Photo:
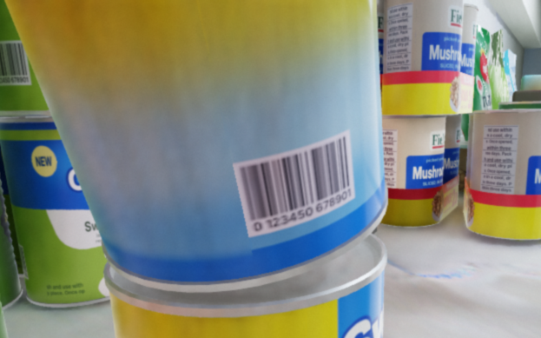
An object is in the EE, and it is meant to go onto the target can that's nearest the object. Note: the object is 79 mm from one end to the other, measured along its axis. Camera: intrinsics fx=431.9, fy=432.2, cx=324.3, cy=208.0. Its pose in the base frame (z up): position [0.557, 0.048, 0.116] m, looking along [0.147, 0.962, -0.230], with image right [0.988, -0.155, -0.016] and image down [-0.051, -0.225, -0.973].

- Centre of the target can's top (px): [252, 247]
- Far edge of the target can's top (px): [250, 215]
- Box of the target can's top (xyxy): [103, 214, 387, 308]
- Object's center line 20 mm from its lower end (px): [235, 136]
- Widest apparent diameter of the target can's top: 285 px
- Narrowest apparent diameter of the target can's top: 90 px
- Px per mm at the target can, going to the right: 3.6
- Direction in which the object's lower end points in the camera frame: [0.11, 0.88, 0.46]
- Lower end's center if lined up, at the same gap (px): [249, 206]
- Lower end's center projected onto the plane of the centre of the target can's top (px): [252, 247]

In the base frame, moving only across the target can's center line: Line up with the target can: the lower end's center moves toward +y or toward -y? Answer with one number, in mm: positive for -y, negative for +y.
0

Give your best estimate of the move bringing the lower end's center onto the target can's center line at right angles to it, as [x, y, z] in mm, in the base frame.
[-0.1, 0.0, 0.0]

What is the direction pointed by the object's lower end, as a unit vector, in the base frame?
[0.13, 0.23, -0.96]

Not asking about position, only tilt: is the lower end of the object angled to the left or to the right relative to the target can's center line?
Right

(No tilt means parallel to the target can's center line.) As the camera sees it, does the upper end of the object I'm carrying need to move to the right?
Yes

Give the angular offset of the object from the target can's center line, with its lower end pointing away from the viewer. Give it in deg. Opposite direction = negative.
+13

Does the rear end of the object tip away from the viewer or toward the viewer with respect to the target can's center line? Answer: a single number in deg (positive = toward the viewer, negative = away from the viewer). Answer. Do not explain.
+13
